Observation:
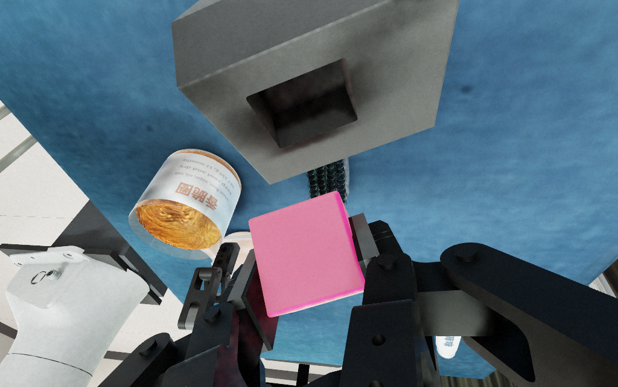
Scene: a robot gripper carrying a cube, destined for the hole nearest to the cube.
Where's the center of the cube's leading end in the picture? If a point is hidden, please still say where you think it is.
(302, 215)
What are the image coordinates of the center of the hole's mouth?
(307, 110)
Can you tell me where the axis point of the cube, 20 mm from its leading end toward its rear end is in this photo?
(315, 261)
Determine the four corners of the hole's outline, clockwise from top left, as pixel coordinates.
(244, 97), (345, 57), (358, 120), (280, 148)
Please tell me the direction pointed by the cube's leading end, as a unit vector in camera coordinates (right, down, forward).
[-0.26, -0.90, 0.34]
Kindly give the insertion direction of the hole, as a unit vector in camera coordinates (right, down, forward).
[-0.24, -0.88, 0.41]
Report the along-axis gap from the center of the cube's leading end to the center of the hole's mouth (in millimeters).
39.1
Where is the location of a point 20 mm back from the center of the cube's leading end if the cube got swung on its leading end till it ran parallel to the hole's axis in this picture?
(314, 261)
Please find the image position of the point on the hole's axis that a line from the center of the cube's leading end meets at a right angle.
(333, 190)
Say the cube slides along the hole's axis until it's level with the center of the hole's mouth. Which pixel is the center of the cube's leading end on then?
(283, 140)
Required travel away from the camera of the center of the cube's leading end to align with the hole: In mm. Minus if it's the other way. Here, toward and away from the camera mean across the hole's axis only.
-16.5
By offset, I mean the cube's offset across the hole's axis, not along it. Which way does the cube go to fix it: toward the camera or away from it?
Toward the camera, 16.5 mm.
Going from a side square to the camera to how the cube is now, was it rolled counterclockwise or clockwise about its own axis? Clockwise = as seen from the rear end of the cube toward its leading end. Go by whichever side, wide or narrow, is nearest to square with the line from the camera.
counterclockwise
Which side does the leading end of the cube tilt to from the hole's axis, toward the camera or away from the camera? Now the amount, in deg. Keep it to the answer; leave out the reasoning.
4° toward
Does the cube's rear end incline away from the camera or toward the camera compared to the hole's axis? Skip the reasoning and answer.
away
